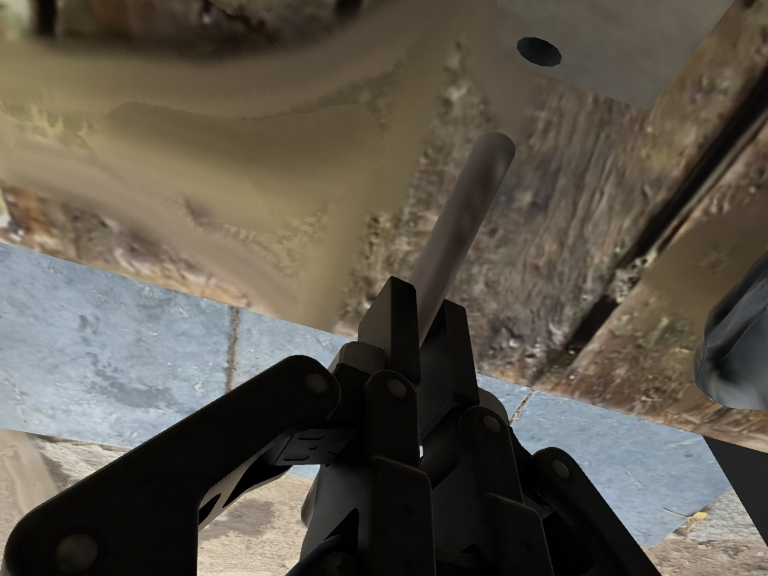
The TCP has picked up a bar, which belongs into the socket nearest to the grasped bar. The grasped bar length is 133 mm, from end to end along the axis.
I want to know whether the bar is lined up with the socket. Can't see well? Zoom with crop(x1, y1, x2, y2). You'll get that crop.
crop(390, 0, 680, 290)
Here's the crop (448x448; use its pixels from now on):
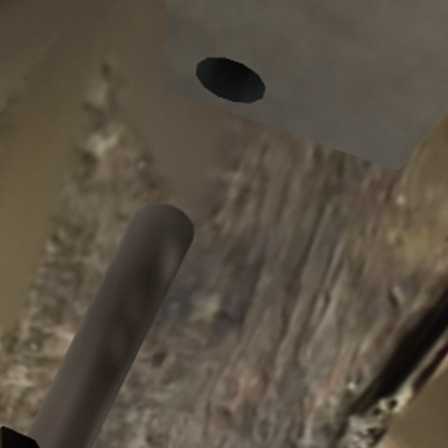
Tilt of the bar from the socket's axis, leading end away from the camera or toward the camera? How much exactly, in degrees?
toward, 6.4°
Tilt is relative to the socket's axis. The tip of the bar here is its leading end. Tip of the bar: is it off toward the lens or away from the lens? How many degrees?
Toward the lens, 6.4°
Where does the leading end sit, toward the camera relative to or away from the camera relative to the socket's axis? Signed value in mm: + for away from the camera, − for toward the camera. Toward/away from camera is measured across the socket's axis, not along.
-0.6
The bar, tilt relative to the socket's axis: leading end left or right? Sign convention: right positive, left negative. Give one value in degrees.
1.0
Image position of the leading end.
(172, 206)
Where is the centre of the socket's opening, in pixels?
(229, 80)
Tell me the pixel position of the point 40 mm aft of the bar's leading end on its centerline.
(78, 403)
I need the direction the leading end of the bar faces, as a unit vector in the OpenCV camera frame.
[0.42, -0.90, -0.13]
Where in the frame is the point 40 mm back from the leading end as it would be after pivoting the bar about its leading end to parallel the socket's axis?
(81, 404)
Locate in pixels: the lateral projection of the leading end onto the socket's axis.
(171, 207)
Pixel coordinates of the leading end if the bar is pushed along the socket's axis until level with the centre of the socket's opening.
(231, 79)
